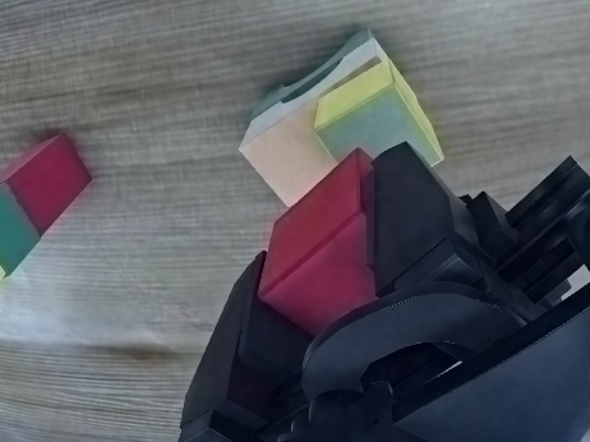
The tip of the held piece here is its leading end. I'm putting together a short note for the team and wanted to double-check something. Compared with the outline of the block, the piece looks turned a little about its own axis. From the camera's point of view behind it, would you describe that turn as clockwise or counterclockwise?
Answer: Counterclockwise

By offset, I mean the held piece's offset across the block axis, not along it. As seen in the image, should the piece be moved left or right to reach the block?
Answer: Right

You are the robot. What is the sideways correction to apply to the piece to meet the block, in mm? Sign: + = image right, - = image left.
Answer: +8 mm

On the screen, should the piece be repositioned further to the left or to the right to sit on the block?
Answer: It should be repositioned further to the right.

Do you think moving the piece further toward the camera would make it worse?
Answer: No

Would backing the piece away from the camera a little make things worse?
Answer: Yes

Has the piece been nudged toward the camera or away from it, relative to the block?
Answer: Away from it
